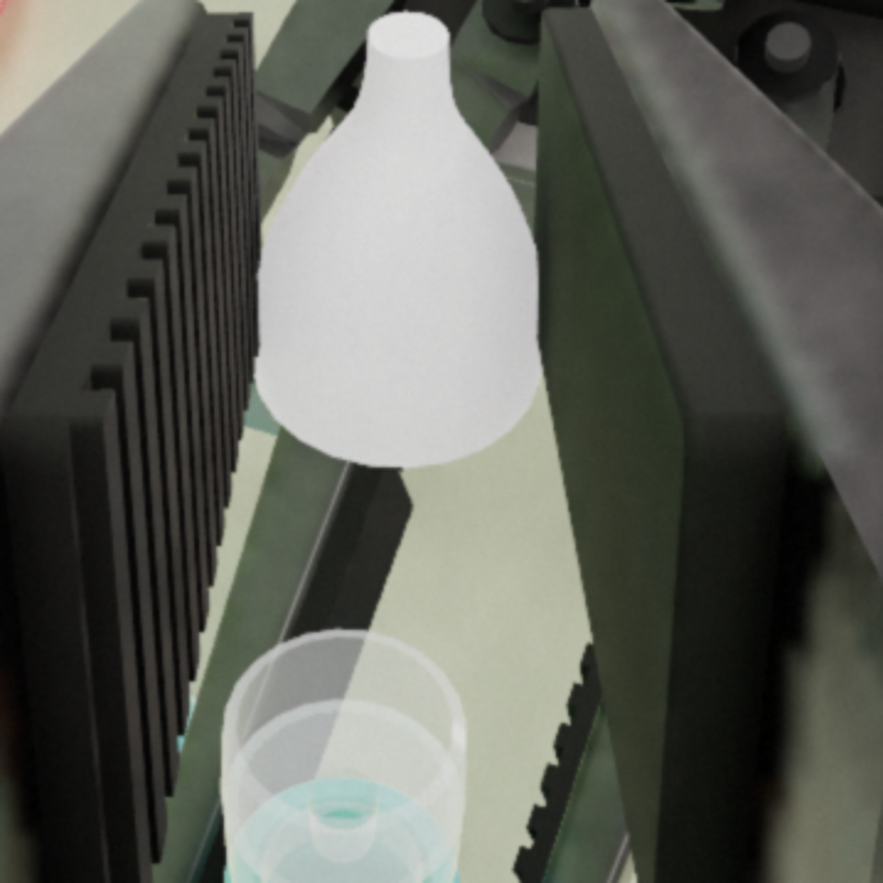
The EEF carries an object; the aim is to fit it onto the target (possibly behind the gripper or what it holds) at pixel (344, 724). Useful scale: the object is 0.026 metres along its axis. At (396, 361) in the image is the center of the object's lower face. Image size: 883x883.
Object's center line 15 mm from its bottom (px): (403, 187)
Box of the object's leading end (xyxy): [250, 264, 541, 470]
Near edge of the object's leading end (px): (395, 470)
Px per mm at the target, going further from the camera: 10.7
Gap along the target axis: 33 mm
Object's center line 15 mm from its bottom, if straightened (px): (401, 186)
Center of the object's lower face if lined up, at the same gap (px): (345, 437)
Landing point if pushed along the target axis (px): (387, 651)

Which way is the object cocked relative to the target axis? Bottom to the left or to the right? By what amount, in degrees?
0°

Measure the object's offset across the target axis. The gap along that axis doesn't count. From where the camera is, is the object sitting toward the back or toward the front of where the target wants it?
back

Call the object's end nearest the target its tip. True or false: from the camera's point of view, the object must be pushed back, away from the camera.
False
